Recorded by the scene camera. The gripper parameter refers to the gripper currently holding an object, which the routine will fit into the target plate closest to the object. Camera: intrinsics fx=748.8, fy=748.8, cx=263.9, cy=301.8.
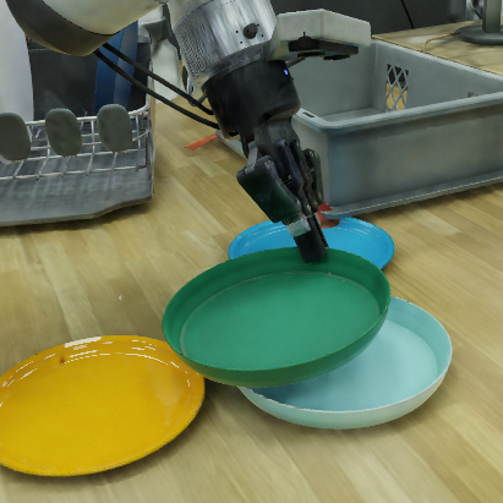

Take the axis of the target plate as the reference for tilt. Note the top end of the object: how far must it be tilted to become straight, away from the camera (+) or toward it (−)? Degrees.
2°

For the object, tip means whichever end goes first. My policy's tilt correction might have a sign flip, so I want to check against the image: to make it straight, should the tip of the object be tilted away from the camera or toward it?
The tip should be tilted toward the camera.
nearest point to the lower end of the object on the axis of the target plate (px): [336, 325]
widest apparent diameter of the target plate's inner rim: 223 px
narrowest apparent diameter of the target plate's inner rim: 122 px

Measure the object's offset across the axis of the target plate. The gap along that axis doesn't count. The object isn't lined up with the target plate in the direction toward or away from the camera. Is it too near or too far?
Too far

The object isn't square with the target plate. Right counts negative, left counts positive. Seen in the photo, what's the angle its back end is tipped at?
6°

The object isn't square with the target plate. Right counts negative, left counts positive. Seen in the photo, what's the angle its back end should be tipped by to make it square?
-6°

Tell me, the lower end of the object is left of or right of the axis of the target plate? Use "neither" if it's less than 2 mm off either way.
left

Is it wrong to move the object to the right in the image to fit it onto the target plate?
No
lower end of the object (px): [278, 324]
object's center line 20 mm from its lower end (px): [275, 303]
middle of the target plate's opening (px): [336, 342]
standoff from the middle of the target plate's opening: 16 mm
